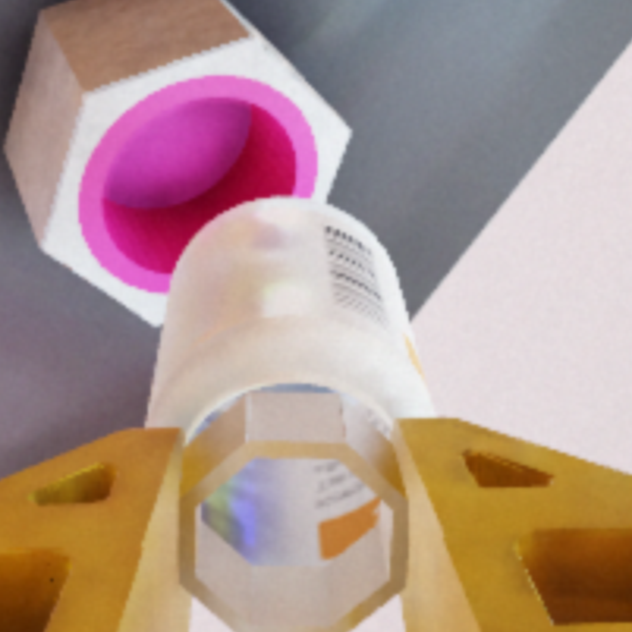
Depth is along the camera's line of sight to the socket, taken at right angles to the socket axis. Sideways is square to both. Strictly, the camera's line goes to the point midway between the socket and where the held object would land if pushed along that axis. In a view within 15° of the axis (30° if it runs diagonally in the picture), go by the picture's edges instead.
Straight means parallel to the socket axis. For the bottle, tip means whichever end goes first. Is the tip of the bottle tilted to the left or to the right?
The tip is tilted to the right.
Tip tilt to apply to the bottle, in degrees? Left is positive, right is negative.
+12.9°
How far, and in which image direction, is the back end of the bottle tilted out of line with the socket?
12.9° to the left
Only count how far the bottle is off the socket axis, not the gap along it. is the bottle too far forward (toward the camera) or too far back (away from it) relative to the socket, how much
too far forward, 2.4 mm
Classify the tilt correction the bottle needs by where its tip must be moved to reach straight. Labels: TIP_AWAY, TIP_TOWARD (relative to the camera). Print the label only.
TIP_TOWARD
